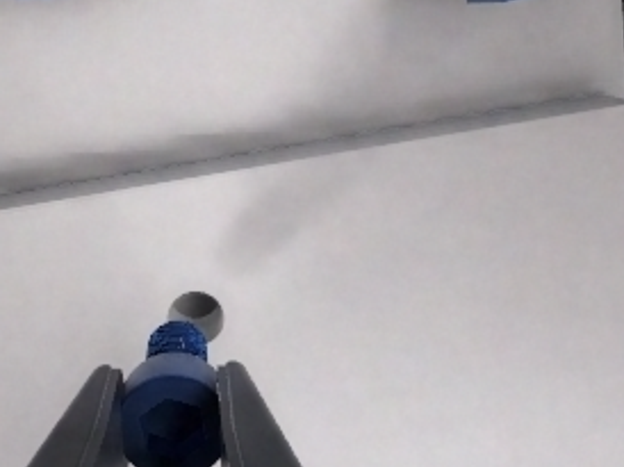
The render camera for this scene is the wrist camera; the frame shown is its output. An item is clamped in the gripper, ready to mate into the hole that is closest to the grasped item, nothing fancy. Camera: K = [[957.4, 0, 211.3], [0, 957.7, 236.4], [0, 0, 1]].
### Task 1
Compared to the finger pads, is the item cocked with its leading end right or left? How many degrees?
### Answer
0 degrees
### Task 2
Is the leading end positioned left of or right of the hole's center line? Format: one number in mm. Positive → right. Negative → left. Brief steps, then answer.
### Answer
Leading end at (177, 347), hole at (195, 318)
Gap along the axis ≈ 19.3 mm
Pushed straight in, it lands at (178, 305)
Its miss has a component of 17.3 px left
Scale that way ≈ 6.25 px/mm
Offset = 17.3 / 6.25 = 2.8 mm
Answer: -2.8
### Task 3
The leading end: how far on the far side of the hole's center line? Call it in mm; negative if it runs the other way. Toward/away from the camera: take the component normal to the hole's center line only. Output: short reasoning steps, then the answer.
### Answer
Leading end at (177, 347), hole at (195, 318)
Gap along the axis ≈ 19.3 mm
Pushed straight in, it lands at (178, 305)
Its miss has a component of 13.2 px closer to the camera
Scale that way ≈ 5.96 px/mm
Offset = 13.2 / 5.96 = 2.2 mm
Answer: -2.2
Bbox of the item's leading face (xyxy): [147, 319, 206, 375]
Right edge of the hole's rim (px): (224, 318)
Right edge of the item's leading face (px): (207, 347)
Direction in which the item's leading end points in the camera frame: [-0.01, -0.22, 0.98]
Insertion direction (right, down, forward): [-0.02, -0.23, 0.97]
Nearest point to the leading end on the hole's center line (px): (196, 362)
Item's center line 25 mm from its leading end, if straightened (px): (174, 422)
